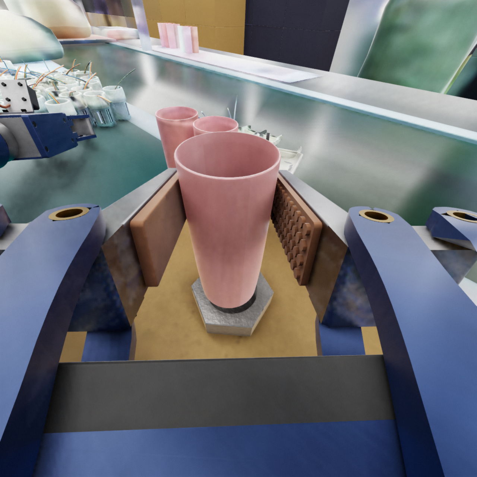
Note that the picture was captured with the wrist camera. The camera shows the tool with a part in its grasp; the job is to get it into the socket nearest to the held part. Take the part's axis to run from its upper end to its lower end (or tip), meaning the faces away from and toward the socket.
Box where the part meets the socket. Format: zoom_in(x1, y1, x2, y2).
zoom_in(110, 120, 350, 360)
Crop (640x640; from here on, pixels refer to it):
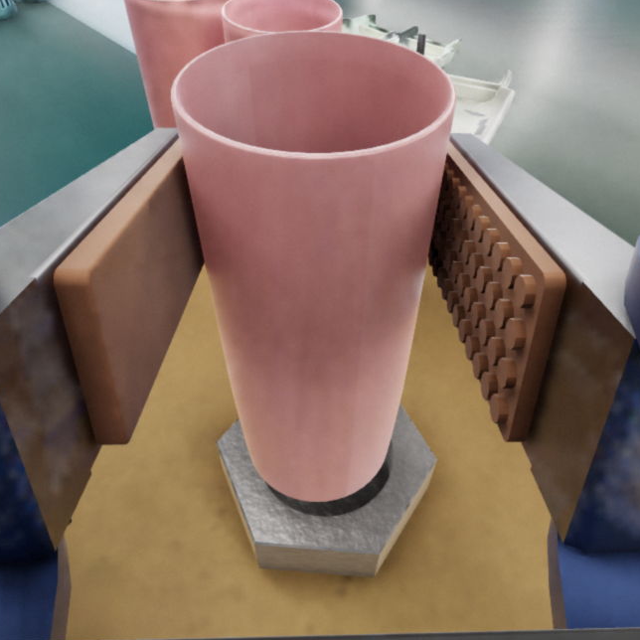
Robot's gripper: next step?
Shift the part 2 mm right and 4 mm away from the camera. Then guide it straight in.
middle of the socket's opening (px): (326, 450)
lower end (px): (318, 436)
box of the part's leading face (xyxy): [248, 380, 388, 503]
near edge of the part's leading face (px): (317, 503)
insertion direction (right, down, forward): [-0.04, 0.67, 0.74]
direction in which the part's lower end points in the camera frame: [-0.03, 0.68, 0.73]
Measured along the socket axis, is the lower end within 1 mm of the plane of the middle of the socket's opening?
no
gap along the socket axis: 14 mm
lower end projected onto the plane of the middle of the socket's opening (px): (318, 461)
